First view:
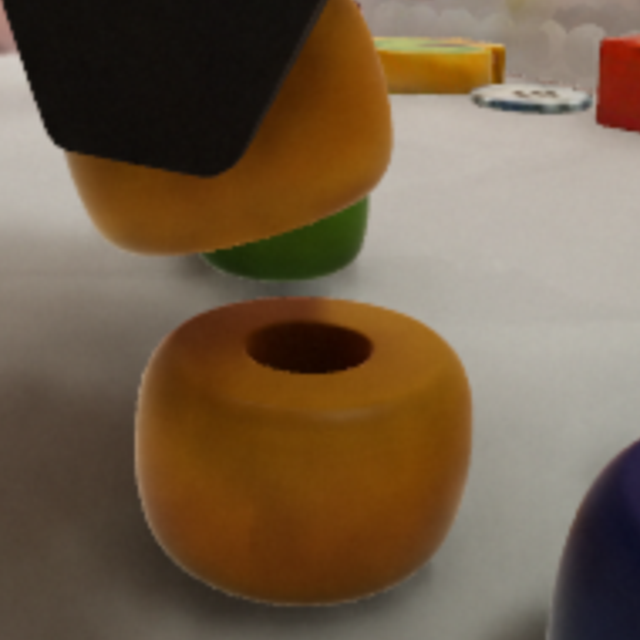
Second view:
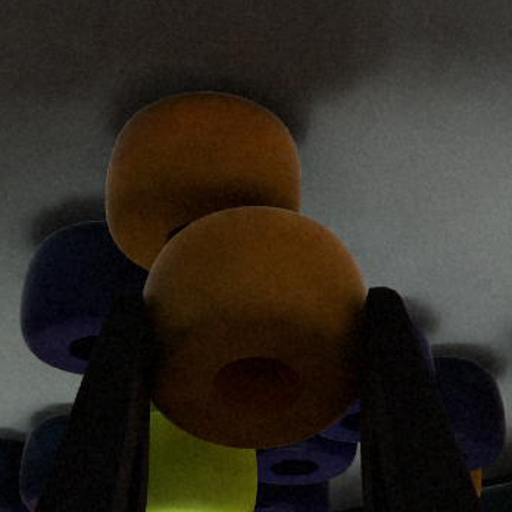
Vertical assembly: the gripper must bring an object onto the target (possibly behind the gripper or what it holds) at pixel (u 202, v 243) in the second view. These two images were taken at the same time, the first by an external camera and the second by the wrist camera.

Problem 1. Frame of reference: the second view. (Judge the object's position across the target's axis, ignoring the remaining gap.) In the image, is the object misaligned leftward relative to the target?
No
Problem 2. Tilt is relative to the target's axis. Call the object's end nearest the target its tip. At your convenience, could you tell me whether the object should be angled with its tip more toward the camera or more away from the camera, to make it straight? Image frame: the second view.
Toward
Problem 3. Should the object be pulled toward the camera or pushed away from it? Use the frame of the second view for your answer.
pushed
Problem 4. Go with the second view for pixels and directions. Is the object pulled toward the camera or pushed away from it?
pulled
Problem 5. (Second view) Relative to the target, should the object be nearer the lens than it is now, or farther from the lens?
Farther
